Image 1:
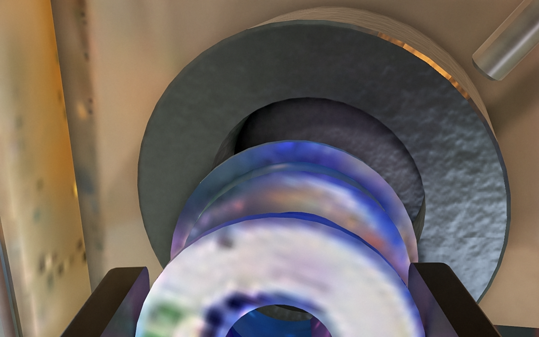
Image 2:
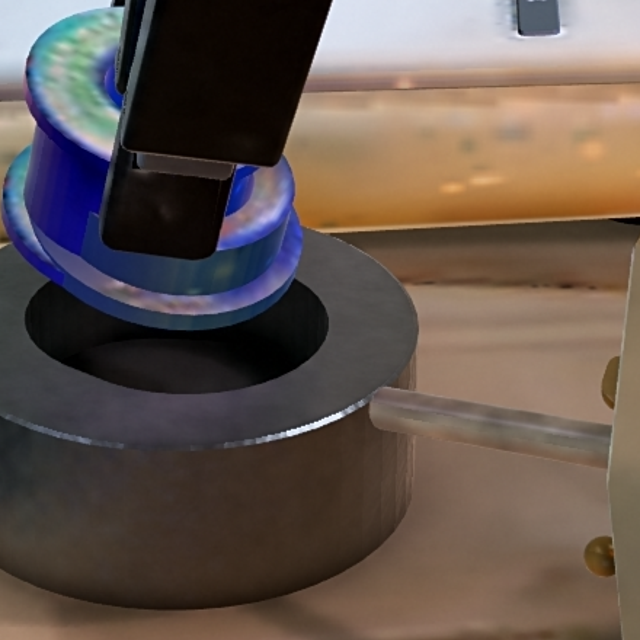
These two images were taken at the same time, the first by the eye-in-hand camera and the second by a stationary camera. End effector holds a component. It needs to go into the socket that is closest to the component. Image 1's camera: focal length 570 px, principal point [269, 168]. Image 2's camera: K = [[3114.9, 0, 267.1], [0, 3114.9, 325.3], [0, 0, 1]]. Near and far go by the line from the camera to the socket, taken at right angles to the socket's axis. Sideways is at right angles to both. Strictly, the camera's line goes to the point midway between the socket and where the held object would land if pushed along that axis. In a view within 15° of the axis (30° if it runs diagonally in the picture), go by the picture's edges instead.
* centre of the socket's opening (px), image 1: [308, 213]
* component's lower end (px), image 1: [289, 268]
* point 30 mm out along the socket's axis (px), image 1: [280, 273]
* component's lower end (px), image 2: [148, 231]
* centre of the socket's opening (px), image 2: [175, 319]
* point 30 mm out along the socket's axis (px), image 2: [174, 184]
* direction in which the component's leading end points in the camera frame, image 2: [-0.22, 0.72, 0.65]
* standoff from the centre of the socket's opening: 19.4 mm
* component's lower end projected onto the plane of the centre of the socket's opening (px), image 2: [150, 318]
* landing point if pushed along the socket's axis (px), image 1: [306, 230]
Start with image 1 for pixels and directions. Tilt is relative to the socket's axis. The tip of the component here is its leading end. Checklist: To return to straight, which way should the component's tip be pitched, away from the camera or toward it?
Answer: The tip should be pitched 16° toward the camera.
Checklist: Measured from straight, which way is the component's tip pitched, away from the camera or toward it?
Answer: The tip is pitched 16° away from the camera.
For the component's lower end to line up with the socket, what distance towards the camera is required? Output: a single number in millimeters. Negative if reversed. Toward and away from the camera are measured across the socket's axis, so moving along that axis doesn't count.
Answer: 4.9
